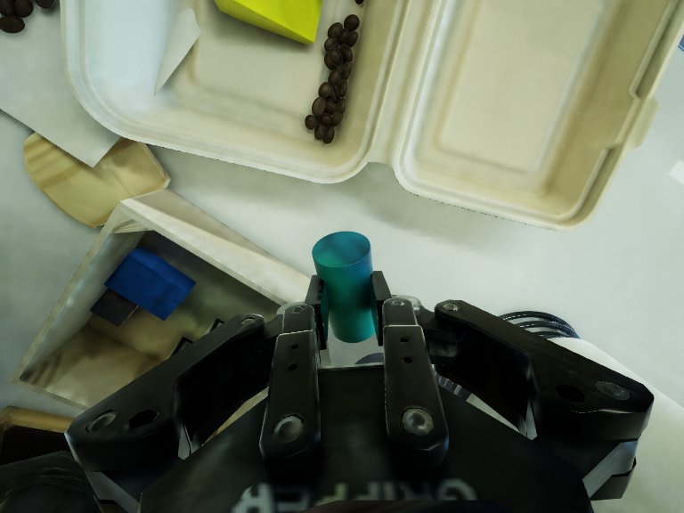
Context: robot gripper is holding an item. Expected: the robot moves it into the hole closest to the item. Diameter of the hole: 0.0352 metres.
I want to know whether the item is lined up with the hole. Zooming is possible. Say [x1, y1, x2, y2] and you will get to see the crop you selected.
[240, 250, 460, 470]
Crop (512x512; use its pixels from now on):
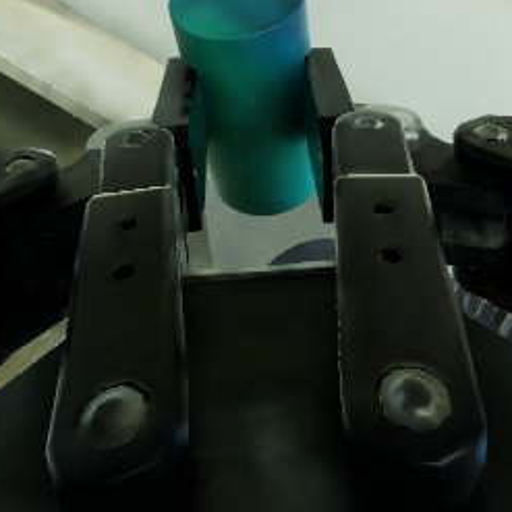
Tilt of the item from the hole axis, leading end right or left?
Left
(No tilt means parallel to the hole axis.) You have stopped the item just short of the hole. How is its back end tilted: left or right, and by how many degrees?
Right, 11°
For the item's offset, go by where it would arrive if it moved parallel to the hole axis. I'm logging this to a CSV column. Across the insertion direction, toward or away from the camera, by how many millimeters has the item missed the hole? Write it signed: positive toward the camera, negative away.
-4.0
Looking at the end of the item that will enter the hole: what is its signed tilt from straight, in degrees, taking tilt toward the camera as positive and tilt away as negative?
-20°
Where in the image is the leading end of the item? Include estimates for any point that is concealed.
(266, 169)
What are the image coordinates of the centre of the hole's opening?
(306, 286)
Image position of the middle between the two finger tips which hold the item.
(252, 92)
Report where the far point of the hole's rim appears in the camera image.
(287, 248)
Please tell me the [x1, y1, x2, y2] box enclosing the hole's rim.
[249, 238, 367, 342]
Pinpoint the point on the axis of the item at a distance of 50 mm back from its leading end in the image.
(240, 24)
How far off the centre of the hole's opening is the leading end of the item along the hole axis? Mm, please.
36.5 mm
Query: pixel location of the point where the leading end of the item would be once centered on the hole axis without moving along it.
(253, 186)
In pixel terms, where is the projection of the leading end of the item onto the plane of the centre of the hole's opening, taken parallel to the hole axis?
(317, 268)
